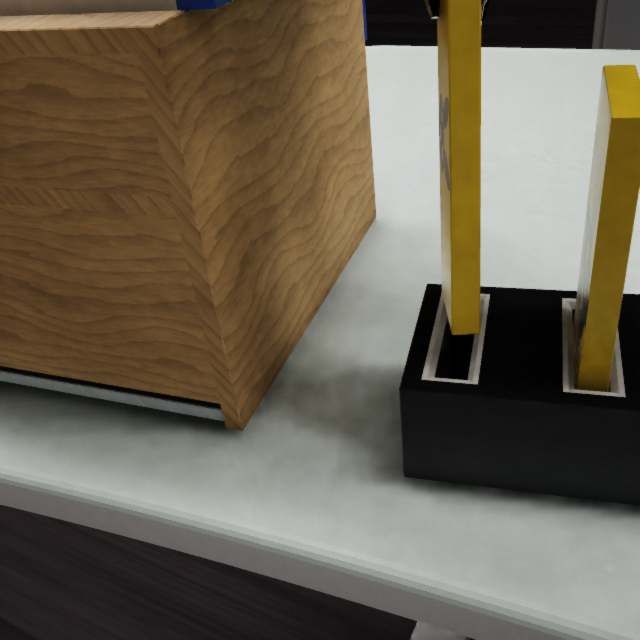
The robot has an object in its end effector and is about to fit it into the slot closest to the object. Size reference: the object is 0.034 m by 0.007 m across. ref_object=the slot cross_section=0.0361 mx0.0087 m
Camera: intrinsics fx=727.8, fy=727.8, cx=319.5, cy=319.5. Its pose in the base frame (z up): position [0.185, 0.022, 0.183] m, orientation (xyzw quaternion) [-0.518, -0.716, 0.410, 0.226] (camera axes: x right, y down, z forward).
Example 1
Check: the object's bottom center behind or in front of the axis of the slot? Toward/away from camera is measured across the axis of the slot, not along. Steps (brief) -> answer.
Bottom at (459, 311), slot at (458, 333)
Gap along the axis ≈ 6.1 mm
Pushed straight in, it lands at (459, 329)
Its miss has a component of 4.2 px away from the viewer
Scale that way ≈ 2.14 px/mm
Offset = 4.2 / 2.14 = 2.0 mm
Answer: behind
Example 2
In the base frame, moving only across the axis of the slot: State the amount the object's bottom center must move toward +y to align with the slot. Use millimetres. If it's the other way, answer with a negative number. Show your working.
Move to the right ≈ -0.3 mm, along [-0.21, 0.98, 0.00]
Move away from the viewer ≈ -2.0 mm, along [-0.98, -0.21, 0.00]
y: -0.3 × 0.98 + -2.0 × -0.21 = 0.1 mm
Answer: 0.1
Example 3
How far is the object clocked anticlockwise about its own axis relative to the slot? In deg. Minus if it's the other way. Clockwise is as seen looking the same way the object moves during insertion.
11
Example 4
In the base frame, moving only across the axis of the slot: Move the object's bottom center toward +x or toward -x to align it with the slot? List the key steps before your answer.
Move to the right ≈ -0.3 mm, along [-0.21, 0.98, 0.00]
Move away from the viewer ≈ -2.0 mm, along [-0.98, -0.21, 0.00]
x: -0.3 × -0.21 + -2.0 × -0.98 = 2.0 mm
Answer: +x
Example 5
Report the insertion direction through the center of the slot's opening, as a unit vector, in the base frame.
[0.00, 0.00, -1.00]
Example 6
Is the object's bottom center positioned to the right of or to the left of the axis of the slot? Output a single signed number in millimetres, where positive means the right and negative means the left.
0.3
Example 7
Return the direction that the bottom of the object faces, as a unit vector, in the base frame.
[0.23, 0.06, -0.97]
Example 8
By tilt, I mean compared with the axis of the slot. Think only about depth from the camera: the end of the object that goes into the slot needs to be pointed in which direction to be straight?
Away from the camera
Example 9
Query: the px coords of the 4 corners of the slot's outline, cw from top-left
(446, 295), (483, 297), (471, 379), (429, 375)
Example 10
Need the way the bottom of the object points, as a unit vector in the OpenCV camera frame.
[0.08, 0.93, 0.35]
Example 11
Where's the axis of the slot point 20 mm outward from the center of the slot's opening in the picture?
(458, 270)
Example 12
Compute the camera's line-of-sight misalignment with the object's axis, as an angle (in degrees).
69
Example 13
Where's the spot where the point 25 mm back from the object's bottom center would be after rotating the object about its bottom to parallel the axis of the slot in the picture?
(459, 228)
